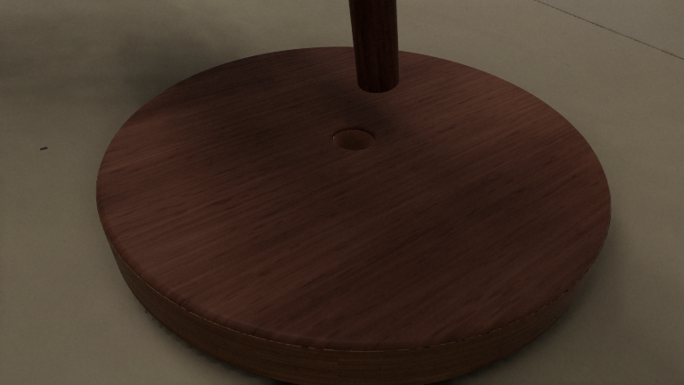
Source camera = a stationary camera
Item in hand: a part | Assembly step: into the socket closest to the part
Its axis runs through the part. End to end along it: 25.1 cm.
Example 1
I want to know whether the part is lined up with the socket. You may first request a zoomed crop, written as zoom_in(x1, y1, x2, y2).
zoom_in(270, 0, 480, 210)
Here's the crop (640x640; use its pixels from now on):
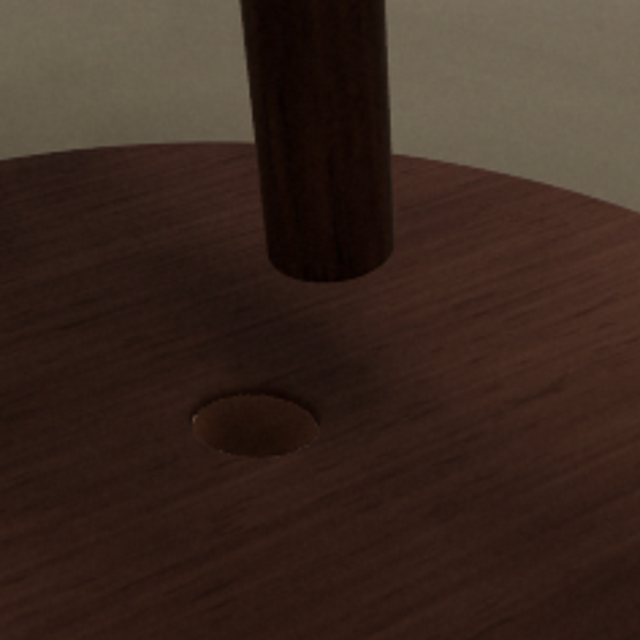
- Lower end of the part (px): (331,252)
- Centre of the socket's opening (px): (255,419)
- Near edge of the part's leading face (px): (331,286)
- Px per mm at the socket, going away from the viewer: 5.4
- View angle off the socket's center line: 58°
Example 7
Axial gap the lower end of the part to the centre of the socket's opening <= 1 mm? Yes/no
No
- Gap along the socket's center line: 17.1 mm
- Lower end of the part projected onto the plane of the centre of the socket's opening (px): (319,409)
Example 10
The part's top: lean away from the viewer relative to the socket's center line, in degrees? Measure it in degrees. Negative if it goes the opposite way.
-4
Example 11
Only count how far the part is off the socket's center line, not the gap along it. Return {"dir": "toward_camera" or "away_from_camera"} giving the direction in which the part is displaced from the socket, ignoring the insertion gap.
{"dir": "away_from_camera"}
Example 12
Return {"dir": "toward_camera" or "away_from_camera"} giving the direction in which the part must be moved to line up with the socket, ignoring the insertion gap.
{"dir": "toward_camera"}
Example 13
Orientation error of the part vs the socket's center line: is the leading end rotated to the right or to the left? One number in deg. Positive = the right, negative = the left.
+8
